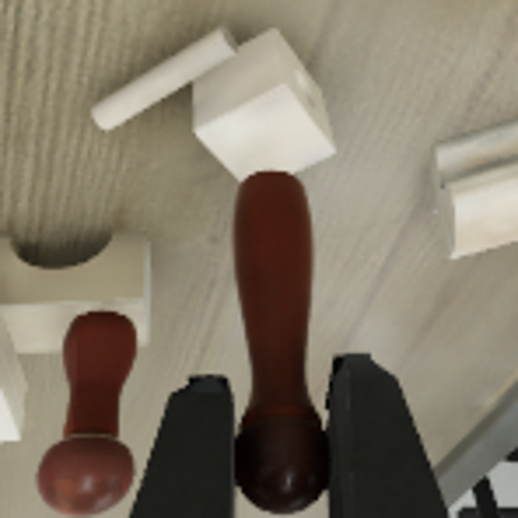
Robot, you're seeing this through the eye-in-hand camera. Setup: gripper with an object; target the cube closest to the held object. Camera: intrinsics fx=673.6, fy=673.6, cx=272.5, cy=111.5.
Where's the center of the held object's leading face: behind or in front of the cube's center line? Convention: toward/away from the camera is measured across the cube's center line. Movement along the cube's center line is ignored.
In front
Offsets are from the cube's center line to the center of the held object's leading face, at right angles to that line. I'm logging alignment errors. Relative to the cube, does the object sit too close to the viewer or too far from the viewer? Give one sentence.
It sits too close to the viewer.
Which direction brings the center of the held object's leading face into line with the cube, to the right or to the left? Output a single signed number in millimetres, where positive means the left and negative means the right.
-0.6
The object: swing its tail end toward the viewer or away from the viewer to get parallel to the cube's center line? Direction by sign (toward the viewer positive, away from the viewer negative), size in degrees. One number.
1
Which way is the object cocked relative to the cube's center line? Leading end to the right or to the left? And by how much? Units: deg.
Right, 3°
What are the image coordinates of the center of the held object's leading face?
(270, 192)
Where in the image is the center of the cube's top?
(266, 144)
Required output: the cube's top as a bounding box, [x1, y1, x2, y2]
[192, 85, 337, 196]
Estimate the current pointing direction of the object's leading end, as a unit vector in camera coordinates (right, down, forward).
[-0.03, -0.66, 0.75]
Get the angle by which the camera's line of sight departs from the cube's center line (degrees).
43°
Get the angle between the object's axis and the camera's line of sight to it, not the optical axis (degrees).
48°
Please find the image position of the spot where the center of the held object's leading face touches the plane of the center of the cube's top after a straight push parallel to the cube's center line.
(263, 136)
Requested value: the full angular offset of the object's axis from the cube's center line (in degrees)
4°
